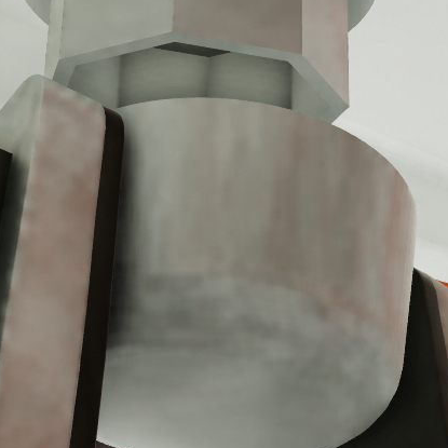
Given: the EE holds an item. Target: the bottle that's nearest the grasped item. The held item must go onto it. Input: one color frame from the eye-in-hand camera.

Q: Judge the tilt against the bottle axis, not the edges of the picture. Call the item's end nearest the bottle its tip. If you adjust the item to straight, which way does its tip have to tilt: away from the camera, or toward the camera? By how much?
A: Toward the camera, 15 degrees
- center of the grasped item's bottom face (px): (216, 227)
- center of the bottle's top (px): (191, 109)
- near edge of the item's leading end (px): (227, 98)
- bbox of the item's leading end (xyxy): [22, 98, 416, 320]
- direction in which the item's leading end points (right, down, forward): [0.09, -0.82, 0.56]
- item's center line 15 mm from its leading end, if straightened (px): (211, 411)
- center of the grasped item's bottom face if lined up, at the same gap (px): (187, 225)
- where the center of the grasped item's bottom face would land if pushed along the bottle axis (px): (220, 110)
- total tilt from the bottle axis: 15°
